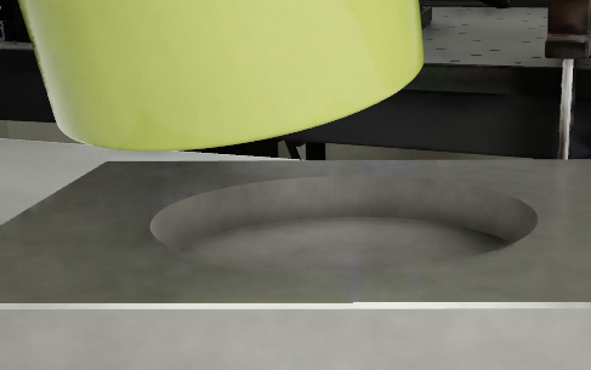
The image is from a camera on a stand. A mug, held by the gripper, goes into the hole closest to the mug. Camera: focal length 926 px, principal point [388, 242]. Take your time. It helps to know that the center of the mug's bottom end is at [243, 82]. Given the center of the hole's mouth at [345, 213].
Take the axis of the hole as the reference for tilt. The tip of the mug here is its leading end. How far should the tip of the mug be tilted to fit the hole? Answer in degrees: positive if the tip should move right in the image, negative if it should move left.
-8°
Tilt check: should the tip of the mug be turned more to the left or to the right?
left
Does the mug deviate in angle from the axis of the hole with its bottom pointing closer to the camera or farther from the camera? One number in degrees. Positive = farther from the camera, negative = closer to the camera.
11
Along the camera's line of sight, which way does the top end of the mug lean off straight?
Toward the camera
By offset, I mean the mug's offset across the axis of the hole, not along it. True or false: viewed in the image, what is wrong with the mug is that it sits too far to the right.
False
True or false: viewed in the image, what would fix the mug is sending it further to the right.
True
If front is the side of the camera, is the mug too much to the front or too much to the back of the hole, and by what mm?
Too much to the back, 13 mm.
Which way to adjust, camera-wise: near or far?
Near.
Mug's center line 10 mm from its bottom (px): [234, 39]
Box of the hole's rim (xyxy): [150, 175, 536, 270]
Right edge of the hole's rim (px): [532, 207]
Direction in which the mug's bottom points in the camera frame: [0.13, 0.88, 0.45]
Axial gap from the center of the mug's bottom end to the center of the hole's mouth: 28 mm
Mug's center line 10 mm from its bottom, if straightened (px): [241, 37]
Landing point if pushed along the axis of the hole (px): [249, 203]
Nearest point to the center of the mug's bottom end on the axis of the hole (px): [343, 87]
